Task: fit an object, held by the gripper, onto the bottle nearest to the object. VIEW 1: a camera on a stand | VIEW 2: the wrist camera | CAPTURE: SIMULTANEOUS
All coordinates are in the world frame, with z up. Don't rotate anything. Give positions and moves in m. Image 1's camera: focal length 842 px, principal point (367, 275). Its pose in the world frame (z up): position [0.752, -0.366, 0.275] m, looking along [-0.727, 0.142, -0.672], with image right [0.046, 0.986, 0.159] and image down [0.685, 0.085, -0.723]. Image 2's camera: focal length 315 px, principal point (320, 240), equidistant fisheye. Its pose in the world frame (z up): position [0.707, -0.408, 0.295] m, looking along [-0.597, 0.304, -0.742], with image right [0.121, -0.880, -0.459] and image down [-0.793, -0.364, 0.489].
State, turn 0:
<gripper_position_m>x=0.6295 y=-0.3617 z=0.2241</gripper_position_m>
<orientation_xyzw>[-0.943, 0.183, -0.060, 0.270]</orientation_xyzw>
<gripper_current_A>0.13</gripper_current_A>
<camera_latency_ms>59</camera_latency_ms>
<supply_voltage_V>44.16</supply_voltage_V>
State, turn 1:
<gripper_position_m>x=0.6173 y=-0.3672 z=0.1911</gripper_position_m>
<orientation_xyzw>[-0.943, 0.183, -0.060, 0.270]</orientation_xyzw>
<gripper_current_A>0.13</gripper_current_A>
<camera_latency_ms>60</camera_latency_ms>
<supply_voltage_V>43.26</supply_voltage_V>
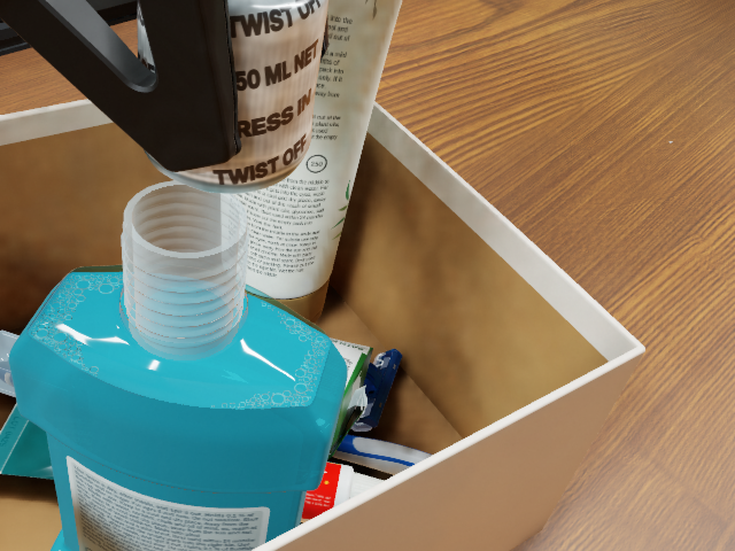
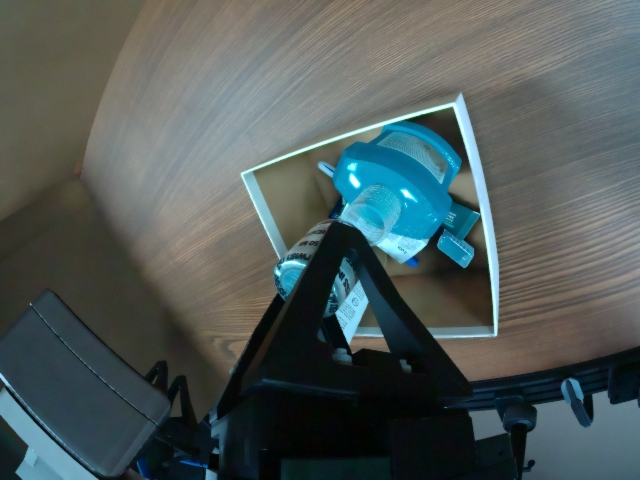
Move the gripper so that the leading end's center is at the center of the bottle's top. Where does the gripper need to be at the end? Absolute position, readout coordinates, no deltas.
x=0.6261 y=-0.3732 z=0.1798

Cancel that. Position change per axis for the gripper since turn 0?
x=-0.0122 y=-0.0055 z=-0.0330
